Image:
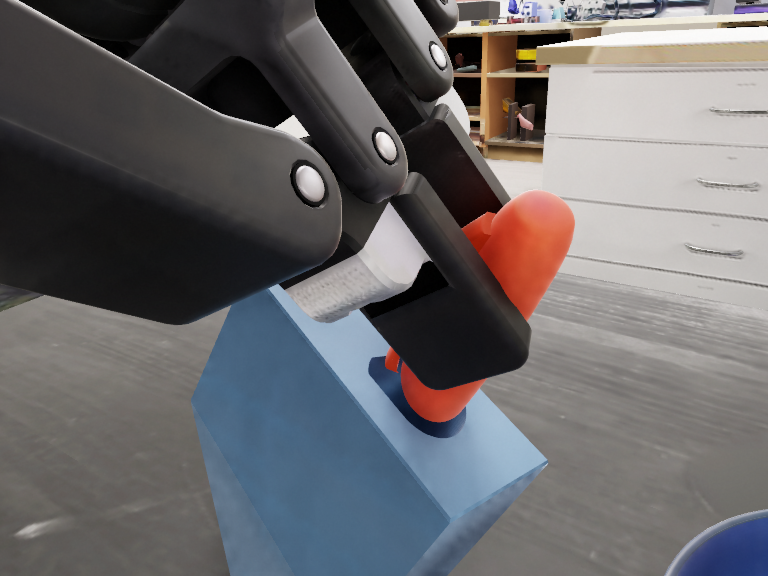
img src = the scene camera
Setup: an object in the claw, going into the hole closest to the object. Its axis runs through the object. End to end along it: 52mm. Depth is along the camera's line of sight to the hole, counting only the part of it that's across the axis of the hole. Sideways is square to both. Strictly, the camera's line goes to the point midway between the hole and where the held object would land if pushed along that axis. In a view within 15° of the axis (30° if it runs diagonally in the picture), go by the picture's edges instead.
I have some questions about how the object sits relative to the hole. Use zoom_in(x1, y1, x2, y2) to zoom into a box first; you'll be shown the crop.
zoom_in(230, 80, 650, 500)
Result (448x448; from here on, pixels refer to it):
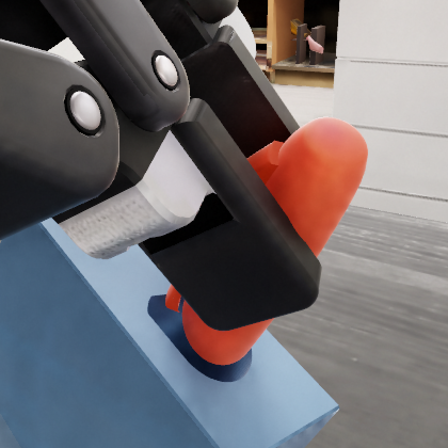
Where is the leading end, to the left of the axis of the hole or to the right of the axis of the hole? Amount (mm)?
left, 0.2 mm
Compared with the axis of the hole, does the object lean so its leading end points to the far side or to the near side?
far side
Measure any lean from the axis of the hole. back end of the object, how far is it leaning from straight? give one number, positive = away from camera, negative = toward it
-19°
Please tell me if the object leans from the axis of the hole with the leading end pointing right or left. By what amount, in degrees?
0°
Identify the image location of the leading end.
(214, 317)
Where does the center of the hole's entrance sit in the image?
(206, 331)
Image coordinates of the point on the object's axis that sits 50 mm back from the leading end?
(330, 144)
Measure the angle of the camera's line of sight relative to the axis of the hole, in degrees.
57°
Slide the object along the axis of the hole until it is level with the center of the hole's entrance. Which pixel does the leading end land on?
(206, 329)
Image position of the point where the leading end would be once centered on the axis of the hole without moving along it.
(215, 318)
